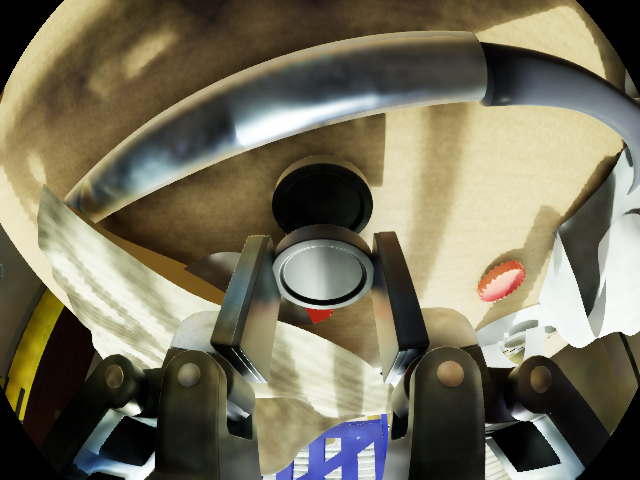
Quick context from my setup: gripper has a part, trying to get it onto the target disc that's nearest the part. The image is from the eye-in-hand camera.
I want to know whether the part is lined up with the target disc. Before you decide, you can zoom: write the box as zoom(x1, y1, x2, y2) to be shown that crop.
zoom(190, 130, 390, 330)
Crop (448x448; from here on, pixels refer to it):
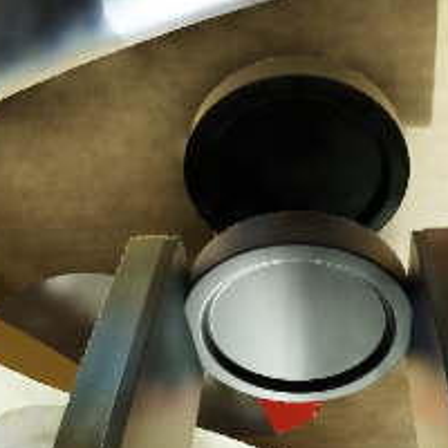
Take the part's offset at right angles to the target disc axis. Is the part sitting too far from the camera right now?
Yes
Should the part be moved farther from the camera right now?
No
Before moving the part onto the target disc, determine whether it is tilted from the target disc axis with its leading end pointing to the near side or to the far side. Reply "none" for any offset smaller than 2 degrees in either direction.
Far side
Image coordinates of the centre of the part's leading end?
(298, 301)
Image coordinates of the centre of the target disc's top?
(296, 180)
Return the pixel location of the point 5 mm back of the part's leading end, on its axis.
(297, 326)
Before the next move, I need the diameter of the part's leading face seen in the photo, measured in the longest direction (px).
221 px
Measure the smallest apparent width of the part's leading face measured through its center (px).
160 px
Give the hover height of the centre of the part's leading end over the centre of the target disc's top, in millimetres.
10 mm
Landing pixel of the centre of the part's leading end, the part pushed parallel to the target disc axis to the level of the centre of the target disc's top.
(297, 254)
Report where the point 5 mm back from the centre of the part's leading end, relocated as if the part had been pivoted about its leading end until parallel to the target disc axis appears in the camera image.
(298, 328)
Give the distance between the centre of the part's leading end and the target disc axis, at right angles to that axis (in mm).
14 mm
